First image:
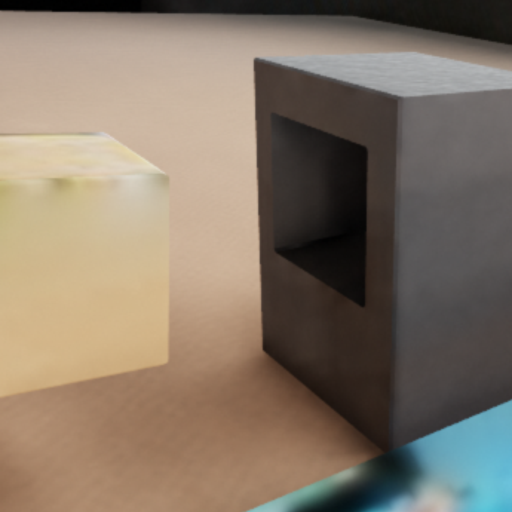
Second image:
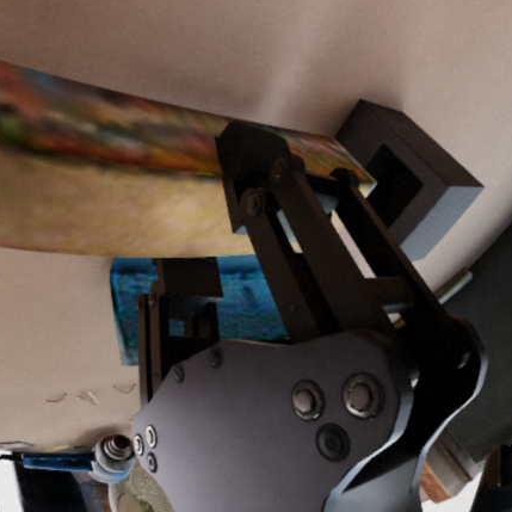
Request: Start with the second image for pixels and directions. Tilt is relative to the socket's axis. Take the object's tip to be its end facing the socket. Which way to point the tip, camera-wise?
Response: Toward the camera.
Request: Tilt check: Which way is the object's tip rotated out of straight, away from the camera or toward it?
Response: The tip is rotated 5° away from the camera.
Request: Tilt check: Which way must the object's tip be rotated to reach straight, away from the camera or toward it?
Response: The tip must be rotated 5° toward the camera.
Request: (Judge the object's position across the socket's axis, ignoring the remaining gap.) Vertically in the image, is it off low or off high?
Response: Low
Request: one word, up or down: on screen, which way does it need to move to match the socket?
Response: up
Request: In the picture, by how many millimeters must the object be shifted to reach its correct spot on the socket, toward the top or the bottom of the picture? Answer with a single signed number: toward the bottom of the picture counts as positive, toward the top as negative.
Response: -1 mm
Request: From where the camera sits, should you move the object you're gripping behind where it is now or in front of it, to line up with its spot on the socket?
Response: In front
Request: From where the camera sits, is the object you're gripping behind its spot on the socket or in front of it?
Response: Behind
